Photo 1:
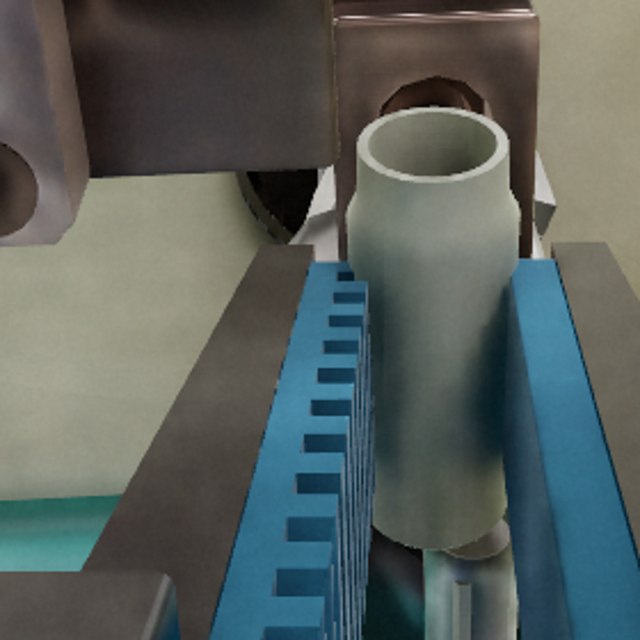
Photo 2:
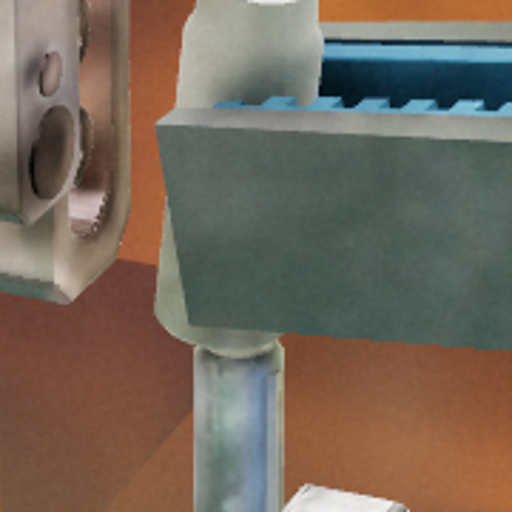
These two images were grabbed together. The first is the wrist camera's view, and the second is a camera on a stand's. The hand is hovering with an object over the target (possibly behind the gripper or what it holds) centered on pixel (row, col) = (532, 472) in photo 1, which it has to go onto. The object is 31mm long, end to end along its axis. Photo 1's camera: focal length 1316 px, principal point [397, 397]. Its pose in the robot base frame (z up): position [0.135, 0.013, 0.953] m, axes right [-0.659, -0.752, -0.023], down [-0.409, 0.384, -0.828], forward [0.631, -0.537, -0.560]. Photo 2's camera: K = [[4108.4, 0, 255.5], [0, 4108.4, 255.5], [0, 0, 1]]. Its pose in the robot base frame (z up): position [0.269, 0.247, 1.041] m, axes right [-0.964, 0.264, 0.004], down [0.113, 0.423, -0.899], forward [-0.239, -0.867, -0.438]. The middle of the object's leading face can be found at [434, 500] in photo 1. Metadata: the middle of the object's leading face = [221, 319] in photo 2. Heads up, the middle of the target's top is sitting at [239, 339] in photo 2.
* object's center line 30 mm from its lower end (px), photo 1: [432, 150]
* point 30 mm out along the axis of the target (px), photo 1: [476, 172]
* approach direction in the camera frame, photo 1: [0.02, 0.83, 0.56]
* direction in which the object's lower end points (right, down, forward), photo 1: [0.02, 0.76, 0.65]
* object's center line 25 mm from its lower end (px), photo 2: [252, 42]
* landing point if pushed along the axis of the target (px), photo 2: [221, 353]
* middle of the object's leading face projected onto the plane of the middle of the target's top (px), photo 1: [434, 531]

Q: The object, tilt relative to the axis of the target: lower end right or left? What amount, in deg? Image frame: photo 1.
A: left, 0.2°

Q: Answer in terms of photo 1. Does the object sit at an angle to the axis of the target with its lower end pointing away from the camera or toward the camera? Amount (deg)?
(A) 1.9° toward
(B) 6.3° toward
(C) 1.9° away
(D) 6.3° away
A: D

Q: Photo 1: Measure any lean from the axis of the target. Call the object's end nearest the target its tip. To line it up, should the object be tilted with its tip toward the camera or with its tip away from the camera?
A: Tilt it 6.3° with its tip toward the camera.
